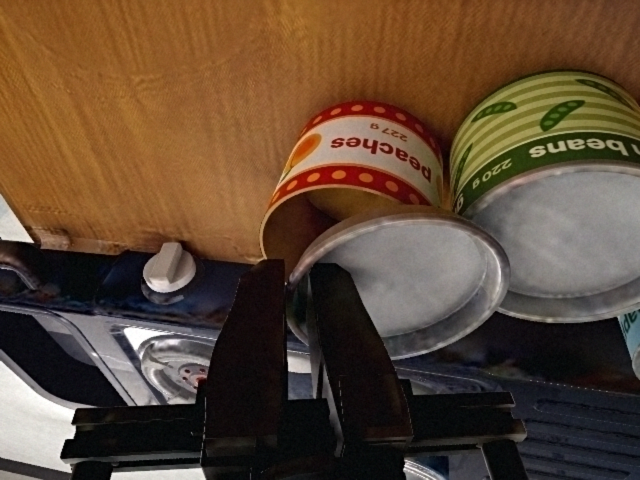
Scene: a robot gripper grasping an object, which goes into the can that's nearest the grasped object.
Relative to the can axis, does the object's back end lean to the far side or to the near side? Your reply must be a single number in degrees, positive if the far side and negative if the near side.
-1.6

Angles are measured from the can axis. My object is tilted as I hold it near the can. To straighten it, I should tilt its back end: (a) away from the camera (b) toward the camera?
a

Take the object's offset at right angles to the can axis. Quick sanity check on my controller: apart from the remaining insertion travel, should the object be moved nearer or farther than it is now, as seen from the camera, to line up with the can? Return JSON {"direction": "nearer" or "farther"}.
{"direction": "farther"}

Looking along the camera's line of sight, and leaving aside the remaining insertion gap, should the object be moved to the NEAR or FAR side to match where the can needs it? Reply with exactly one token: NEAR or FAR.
FAR

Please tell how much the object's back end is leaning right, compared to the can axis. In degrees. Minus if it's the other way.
16.1

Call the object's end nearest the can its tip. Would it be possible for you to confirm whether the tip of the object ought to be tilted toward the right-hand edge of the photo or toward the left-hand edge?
It ought to be tilted toward the right-hand edge.
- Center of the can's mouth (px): [347, 256]
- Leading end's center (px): [390, 278]
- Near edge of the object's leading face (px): [405, 203]
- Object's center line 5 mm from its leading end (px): [393, 291]
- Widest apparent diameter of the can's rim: 178 px
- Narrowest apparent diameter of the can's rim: 119 px
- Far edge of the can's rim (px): [342, 308]
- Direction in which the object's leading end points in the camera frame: [-0.09, -0.70, 0.71]
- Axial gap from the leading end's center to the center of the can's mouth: 16 mm
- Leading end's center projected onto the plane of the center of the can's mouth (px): [394, 242]
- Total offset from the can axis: 18 mm
